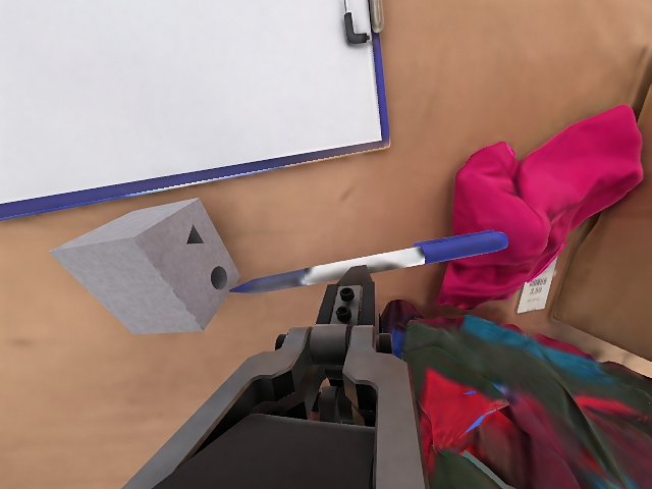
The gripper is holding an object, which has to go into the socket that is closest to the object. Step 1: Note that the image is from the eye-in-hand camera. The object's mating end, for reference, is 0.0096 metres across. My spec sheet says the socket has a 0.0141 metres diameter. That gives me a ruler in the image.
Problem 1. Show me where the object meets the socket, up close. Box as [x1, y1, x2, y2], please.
[190, 250, 300, 360]
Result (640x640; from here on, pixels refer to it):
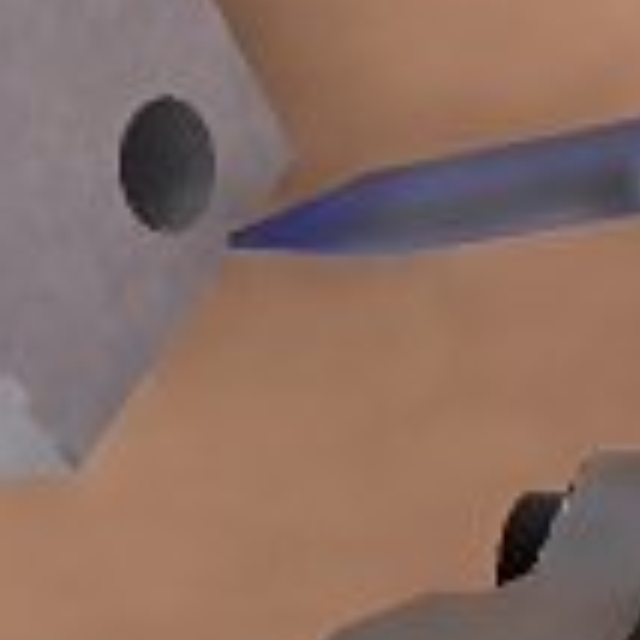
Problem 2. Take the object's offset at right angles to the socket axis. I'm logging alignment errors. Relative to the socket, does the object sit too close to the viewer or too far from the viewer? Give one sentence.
It sits too far from the viewer.
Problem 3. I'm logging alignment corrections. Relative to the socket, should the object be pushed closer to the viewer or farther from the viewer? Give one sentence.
It should be pushed closer to the viewer.
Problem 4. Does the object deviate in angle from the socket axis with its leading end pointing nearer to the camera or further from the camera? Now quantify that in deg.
Nearer, 7.2°
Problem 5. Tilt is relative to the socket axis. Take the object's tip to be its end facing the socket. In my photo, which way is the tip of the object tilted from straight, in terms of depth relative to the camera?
Toward the camera
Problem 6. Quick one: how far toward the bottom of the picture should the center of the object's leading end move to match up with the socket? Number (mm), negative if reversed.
-8.4
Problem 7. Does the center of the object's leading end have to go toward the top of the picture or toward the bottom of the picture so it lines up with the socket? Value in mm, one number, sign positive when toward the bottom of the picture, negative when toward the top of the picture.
-8.4
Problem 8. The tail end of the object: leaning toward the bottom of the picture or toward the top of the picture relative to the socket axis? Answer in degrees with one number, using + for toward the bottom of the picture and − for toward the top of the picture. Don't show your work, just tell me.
-4.7
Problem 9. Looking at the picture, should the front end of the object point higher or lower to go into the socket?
higher
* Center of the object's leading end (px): (230, 241)
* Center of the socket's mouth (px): (169, 165)
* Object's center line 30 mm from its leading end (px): (510, 189)
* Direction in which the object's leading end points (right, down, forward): [-0.98, 0.19, 0.08]
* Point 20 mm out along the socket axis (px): (343, 146)
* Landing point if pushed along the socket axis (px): (187, 245)
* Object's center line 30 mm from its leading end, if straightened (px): (498, 216)
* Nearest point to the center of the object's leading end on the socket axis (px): (213, 160)
